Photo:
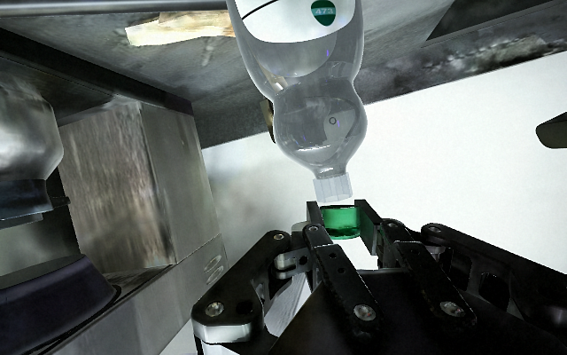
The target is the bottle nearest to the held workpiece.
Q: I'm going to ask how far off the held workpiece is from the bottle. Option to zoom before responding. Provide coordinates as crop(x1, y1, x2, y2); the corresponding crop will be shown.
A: crop(290, 140, 390, 240)
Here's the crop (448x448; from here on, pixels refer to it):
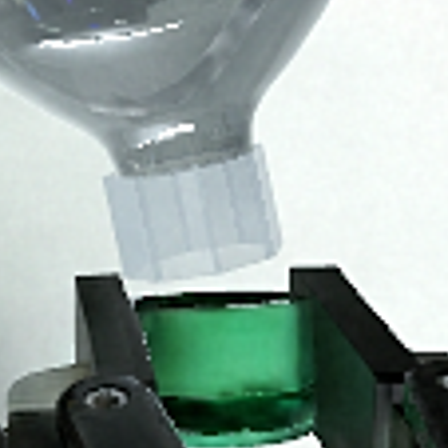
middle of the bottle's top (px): (203, 261)
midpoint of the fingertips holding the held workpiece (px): (202, 328)
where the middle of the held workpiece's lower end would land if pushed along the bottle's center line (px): (202, 263)

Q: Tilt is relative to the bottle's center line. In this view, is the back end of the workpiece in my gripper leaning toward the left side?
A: Yes
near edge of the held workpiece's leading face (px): (213, 307)
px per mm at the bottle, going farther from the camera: 1.2
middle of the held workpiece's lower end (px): (209, 298)

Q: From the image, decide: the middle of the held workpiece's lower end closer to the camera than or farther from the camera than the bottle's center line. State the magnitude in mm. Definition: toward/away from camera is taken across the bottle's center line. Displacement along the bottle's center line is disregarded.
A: Unclear from this view: probably between 11.0 mm closer and 3.0 mm farther. A closer look or another angle would help.

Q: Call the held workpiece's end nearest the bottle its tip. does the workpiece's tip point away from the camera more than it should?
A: yes

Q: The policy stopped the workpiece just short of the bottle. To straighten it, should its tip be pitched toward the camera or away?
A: Its tip should be pitched toward the camera.
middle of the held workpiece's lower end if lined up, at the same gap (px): (210, 295)
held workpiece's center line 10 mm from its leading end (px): (213, 363)
